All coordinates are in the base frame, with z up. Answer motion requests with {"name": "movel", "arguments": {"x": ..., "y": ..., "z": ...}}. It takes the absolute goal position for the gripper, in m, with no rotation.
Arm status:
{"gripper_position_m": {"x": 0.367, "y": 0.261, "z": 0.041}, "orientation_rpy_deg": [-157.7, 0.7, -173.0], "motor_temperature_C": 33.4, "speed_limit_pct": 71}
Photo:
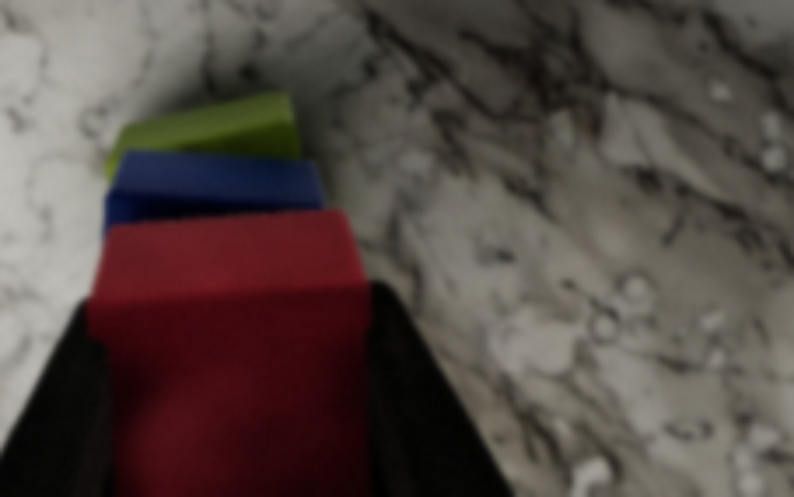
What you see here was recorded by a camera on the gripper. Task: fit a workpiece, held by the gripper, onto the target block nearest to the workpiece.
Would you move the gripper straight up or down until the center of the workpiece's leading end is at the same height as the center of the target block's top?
{"name": "movel", "arguments": {"x": 0.367, "y": 0.261, "z": 0.038}}
